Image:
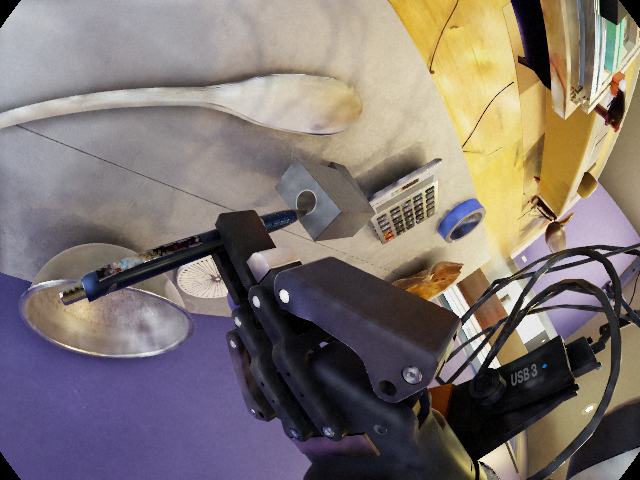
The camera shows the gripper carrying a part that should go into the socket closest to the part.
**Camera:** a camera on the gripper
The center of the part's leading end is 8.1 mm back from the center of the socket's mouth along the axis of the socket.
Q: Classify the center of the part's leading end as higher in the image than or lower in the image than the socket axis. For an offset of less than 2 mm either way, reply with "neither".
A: lower

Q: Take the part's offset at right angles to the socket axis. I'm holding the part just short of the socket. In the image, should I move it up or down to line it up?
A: up

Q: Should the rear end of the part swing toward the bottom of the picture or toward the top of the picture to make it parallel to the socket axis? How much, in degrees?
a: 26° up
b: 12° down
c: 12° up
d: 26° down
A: c

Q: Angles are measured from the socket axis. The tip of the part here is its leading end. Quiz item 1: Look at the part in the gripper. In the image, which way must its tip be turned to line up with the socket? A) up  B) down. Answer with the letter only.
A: B

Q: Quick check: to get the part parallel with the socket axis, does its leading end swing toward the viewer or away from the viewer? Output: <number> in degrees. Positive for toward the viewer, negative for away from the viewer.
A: -1

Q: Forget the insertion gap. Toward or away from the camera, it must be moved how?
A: Away from the camera

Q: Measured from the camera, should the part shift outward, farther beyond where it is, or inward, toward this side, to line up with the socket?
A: Outward

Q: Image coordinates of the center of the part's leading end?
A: [305, 211]

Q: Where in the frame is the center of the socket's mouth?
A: [305, 202]

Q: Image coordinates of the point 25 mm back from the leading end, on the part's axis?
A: [279, 220]

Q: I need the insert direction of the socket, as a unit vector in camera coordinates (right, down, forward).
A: [0.55, -0.07, 0.83]

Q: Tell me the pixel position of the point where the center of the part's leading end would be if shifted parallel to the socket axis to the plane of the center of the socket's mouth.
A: [312, 212]

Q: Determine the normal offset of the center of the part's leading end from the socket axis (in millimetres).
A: 9.0
